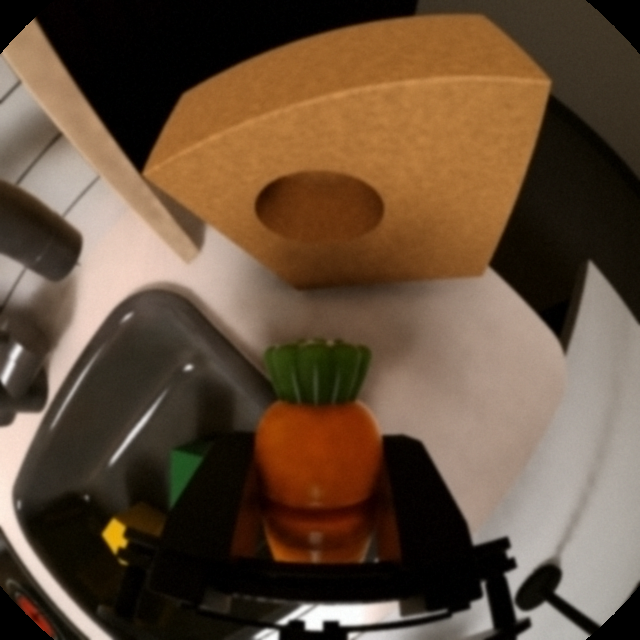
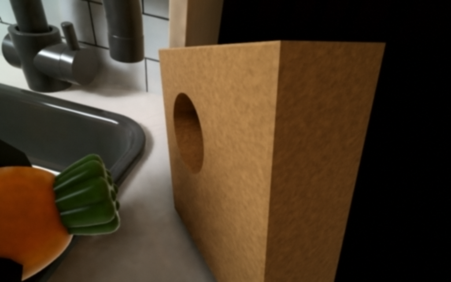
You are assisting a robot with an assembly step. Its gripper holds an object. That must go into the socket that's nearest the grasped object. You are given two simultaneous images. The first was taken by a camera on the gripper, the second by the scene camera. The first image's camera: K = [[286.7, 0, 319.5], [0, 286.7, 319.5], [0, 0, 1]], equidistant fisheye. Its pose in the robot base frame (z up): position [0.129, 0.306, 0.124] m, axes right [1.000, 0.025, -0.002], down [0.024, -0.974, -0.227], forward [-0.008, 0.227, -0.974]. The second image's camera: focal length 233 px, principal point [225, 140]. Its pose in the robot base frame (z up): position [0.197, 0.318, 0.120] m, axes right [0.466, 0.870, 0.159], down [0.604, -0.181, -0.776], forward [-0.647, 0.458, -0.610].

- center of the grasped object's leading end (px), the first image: [317, 336]
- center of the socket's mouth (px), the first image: [319, 213]
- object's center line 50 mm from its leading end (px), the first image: [318, 498]
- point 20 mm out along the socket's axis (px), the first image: [317, 286]
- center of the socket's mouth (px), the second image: [186, 134]
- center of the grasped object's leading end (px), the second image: [118, 188]
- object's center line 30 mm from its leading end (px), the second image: [25, 217]
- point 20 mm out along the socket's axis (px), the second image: [134, 143]
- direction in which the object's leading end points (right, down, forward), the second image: [0.87, -0.26, 0.43]
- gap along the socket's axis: 27.8 mm
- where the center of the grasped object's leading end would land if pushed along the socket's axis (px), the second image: [184, 171]
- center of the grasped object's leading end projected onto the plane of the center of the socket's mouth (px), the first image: [320, 250]

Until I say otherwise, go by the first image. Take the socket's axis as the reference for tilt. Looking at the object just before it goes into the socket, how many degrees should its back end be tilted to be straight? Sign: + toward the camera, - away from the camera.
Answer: +4°

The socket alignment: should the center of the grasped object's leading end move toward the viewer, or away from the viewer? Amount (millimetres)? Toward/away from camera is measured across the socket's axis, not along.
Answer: toward, 21.0 mm

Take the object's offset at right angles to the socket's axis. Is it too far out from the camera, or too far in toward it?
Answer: Too far out from the camera, 21.0 mm.
